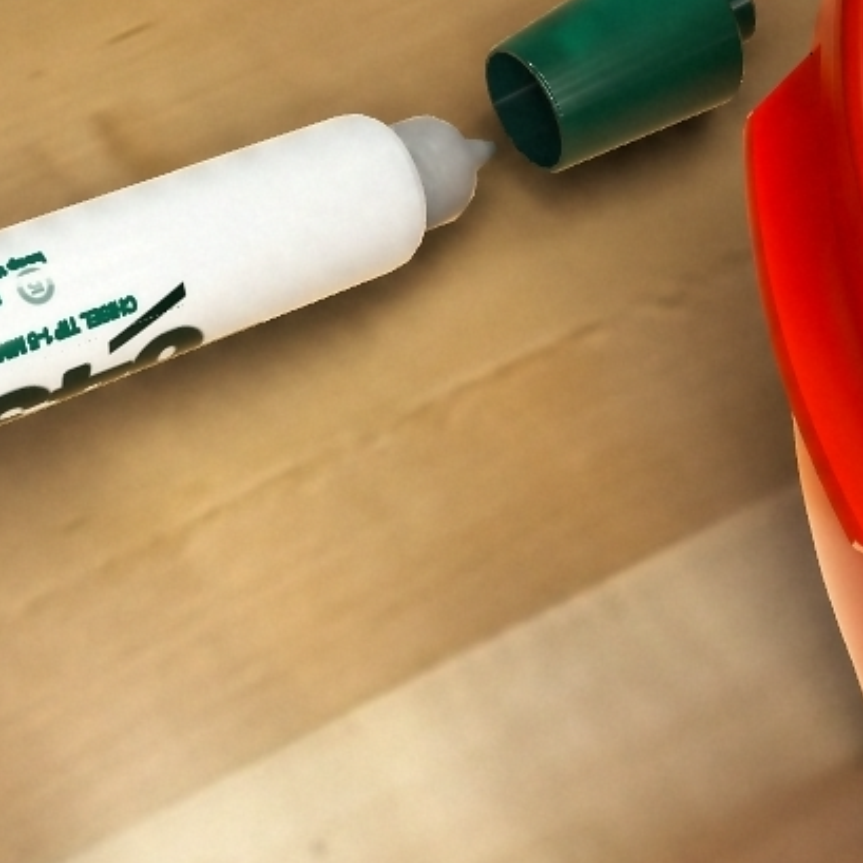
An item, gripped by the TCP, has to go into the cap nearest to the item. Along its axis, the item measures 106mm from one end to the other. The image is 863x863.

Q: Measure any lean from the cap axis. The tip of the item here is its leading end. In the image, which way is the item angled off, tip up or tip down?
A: Tip down
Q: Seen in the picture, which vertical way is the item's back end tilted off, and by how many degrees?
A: Up, 6°
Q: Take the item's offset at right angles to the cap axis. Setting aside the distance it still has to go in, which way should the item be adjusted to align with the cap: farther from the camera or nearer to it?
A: Nearer
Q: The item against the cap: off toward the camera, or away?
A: away
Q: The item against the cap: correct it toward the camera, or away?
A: toward the camera
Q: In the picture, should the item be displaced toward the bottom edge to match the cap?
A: No
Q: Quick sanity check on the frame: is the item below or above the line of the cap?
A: Below
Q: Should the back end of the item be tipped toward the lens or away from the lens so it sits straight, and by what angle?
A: Away from the lens, 13°
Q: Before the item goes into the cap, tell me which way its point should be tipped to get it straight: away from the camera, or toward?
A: Toward
